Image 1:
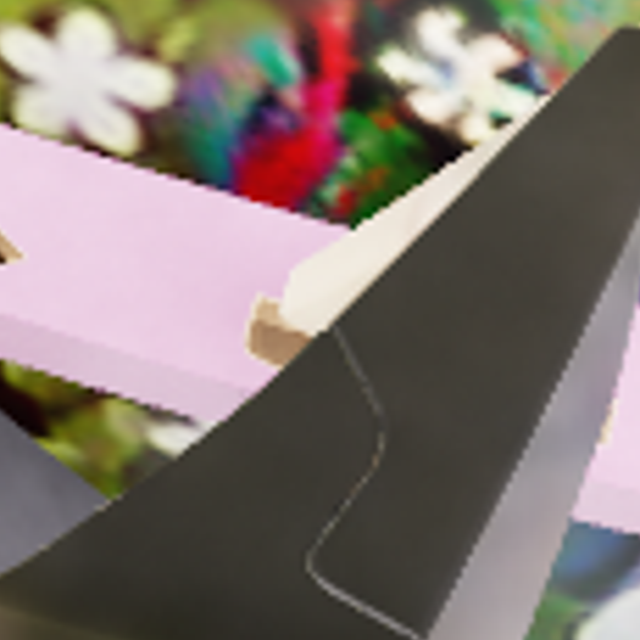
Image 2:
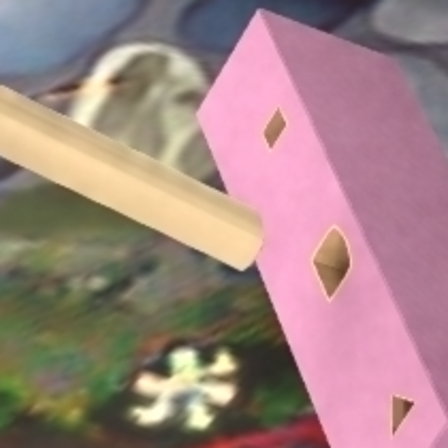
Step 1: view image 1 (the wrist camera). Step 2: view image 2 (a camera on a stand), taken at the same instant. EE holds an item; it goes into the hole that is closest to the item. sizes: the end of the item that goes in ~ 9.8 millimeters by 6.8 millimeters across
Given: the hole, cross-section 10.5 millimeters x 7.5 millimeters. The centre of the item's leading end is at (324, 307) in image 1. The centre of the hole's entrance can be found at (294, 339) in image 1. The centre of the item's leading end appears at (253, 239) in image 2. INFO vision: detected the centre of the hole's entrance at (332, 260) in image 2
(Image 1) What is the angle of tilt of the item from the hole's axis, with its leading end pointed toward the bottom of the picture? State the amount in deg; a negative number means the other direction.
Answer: -6

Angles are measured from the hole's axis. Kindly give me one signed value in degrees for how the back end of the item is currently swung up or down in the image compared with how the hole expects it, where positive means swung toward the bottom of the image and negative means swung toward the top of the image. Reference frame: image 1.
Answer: +6°

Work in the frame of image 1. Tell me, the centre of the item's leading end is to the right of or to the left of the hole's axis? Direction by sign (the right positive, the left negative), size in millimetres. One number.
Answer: +2.0

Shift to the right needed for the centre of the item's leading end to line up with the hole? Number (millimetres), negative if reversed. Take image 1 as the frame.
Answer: -2.0

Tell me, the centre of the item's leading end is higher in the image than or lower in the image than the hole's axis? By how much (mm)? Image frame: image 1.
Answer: 1.1 mm higher

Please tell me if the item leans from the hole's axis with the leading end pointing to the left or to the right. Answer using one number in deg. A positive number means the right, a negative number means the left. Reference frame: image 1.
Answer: -4

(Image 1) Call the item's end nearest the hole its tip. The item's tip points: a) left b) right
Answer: a
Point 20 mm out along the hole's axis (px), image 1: (315, 302)
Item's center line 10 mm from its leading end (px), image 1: (343, 297)
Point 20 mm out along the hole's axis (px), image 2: (218, 222)
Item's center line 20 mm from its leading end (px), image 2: (139, 185)
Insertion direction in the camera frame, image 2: [0.83, 0.27, 0.48]
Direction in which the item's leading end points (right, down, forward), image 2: [0.81, 0.38, 0.44]
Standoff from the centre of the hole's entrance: 12.6 mm
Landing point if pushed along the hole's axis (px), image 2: (325, 262)
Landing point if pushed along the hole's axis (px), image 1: (310, 330)

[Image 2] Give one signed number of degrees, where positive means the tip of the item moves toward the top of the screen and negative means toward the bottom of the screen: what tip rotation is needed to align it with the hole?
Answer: 7

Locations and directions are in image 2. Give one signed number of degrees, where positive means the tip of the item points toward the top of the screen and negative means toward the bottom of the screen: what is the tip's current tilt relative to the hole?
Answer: -7

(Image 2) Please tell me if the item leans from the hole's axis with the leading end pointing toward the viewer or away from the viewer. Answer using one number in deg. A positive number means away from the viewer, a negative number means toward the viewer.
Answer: -3

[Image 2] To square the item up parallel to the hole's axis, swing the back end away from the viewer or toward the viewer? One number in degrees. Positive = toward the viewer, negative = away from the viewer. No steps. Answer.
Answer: +3
